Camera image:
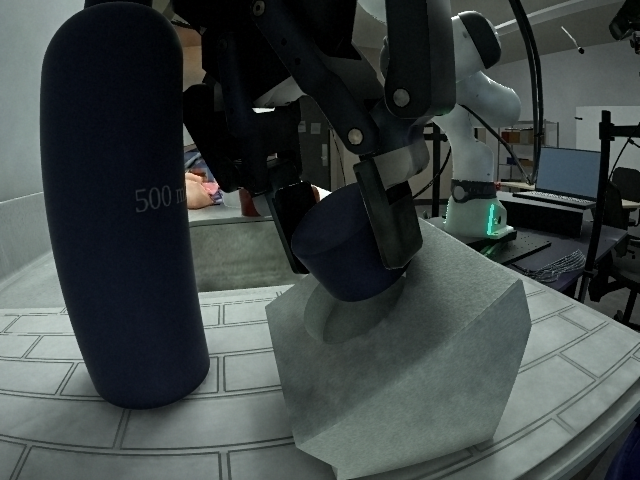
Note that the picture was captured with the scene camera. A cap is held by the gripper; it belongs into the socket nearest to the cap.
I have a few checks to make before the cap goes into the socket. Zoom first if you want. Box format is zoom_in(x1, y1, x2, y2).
zoom_in(290, 160, 500, 370)
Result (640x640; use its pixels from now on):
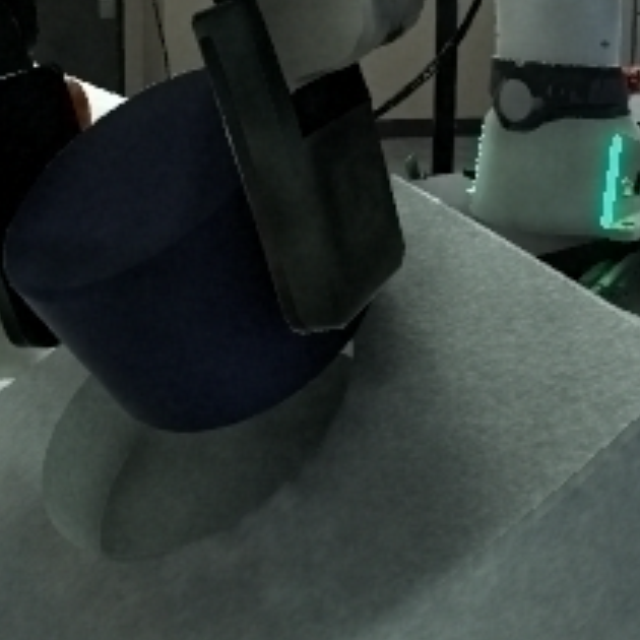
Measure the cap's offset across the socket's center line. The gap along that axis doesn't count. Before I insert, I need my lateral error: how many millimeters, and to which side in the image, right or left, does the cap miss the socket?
13.4 mm, right
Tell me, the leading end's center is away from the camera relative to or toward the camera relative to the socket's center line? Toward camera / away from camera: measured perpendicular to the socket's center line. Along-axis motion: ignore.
Away
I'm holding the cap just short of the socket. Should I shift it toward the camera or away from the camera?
I should shift it toward the camera.
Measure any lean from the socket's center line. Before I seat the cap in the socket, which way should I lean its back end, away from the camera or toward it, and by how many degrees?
Away from the camera, by 3 degrees.
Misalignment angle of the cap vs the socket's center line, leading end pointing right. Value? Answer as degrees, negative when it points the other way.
1
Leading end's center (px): (241, 311)
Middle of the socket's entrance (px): (188, 406)
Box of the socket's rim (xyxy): [41, 278, 352, 556]
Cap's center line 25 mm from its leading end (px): (146, 182)
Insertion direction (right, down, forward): [0.55, 0.72, 0.43]
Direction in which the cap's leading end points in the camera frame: [0.56, 0.68, 0.47]
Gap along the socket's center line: 1.5 mm
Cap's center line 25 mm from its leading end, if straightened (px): (147, 176)
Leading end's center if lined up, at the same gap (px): (182, 399)
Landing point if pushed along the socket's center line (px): (246, 318)
